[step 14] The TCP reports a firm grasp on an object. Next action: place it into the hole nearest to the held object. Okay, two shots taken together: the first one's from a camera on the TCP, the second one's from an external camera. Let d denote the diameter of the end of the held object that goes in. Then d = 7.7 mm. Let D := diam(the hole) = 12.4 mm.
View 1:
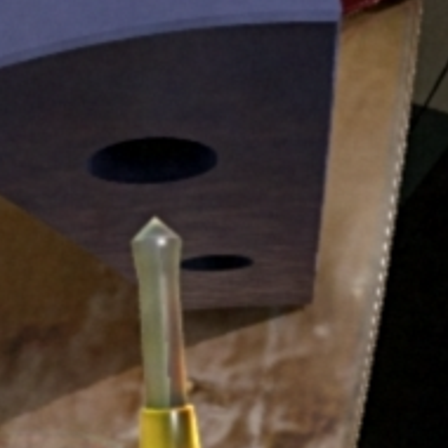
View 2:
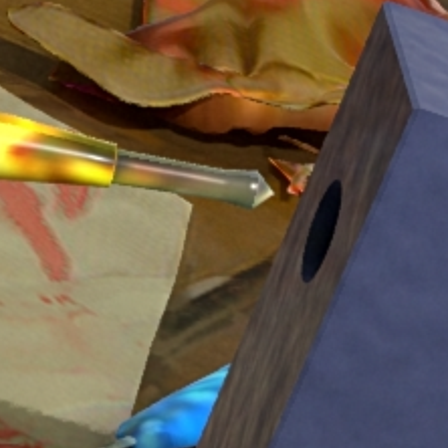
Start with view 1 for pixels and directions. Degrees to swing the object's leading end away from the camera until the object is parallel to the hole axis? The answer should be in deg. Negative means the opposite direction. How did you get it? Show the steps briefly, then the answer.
Leading end at (154, 217)
10 mm back along its center line: (161, 320)
If it were straight, that would be at (160, 319)
The difference has a component of 2.6 px away from the camera
At about 1.61 px/mm, that's 2.6 / 1.61 = 1.6 mm
Its tail end leans asin(1.6 / 10) = 9° that way, so its leading end points towards the camera
Final answer: 9
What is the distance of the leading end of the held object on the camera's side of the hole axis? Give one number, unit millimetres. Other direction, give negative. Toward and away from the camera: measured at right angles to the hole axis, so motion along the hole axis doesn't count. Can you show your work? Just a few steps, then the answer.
View 1: leading end at (154, 217), hole at (152, 162)
View 2: leading end at (274, 194), hole at (321, 231)
Let g be the gap along the axis, d the offset away from view 1's camera, and s the offset to the right in view 1
s ≈ -0.1 mm
In view 1 it looks 5.3 mm out along the axis: 0.92 g + 0.39 d = 5.3
In view 2 it looks -2.4 mm across the axis (down is positive): 0.83 d + 0.55 s = -2.4
Solving: g = 7.0 mm, d = -2.8 mm
Final answer: 2.8
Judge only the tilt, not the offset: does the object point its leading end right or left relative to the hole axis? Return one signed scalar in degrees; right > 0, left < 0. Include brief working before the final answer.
Leading end at (154, 217)
10 mm back along its center line: (161, 320)
If it were straight, that would be at (160, 319)
The difference has a component of 0.3 px right
At about 11.17 px/mm, that's 0.3 / 11.17 = 0.0 mm
Its tail end leans asin(0.0 / 10) = 0° that way
Final answer: 0
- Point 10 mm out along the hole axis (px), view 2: (239, 205)
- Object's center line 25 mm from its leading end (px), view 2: (54, 155)
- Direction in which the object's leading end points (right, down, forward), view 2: [0.97, 0.18, 0.18]
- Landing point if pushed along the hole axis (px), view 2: (330, 212)
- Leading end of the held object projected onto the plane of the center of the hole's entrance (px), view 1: (150, 151)
